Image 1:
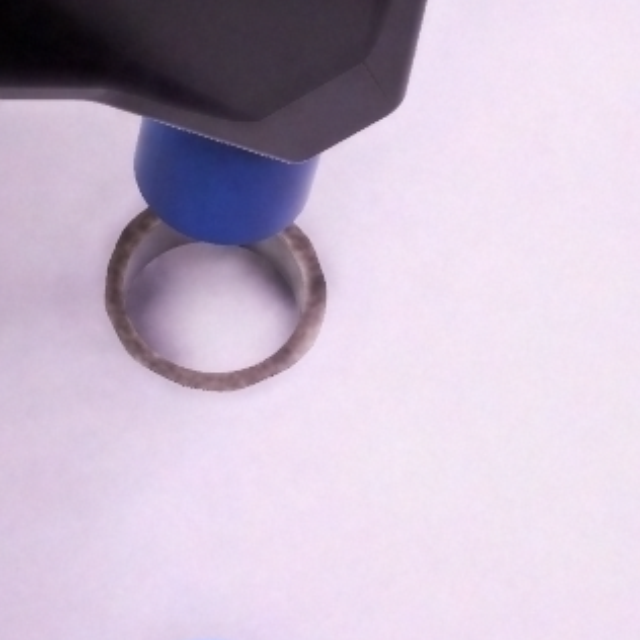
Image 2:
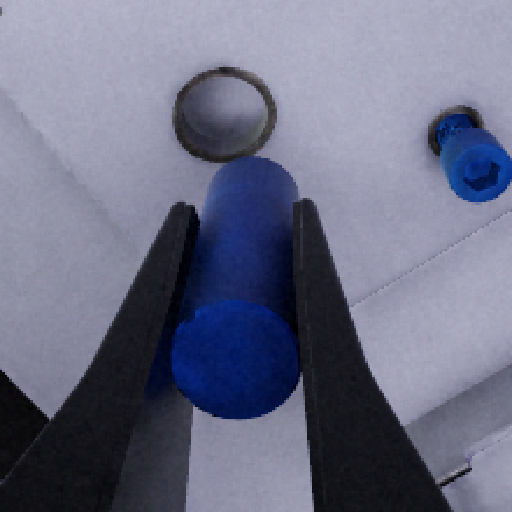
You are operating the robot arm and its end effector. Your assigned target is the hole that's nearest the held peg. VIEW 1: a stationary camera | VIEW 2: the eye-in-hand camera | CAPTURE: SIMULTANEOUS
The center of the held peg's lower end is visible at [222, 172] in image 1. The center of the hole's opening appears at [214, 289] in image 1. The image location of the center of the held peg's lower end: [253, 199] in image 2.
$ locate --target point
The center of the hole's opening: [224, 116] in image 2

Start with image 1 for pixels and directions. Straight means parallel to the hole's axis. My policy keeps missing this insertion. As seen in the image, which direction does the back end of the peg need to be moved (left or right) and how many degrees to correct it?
Left, 5 degrees
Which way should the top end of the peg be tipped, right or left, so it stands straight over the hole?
It should be tipped left.
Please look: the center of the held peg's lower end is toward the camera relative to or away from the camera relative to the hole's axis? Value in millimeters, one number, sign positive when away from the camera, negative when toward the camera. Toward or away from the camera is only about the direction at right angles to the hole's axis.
-3.9
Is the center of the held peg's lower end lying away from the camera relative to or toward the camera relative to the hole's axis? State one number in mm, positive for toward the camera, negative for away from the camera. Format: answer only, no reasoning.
3.9
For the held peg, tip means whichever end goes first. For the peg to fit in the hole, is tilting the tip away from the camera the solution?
Yes
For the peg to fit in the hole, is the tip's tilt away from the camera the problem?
No
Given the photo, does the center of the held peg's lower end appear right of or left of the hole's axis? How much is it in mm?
Left, 0.3 mm
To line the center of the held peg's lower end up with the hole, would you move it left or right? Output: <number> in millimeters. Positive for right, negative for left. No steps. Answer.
0.3
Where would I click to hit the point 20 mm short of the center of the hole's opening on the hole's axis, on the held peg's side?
[223, 198]
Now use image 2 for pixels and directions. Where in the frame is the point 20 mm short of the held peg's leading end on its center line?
[247, 252]
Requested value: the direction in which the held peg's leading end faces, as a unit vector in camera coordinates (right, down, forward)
[0.03, -0.23, 0.97]
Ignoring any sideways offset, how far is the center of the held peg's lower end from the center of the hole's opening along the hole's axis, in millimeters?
33.2 mm
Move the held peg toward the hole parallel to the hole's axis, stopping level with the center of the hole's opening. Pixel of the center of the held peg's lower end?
[242, 120]
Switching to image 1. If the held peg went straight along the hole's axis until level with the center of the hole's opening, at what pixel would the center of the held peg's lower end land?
[208, 325]
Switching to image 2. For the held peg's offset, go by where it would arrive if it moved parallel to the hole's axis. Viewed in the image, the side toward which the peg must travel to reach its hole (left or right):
Left
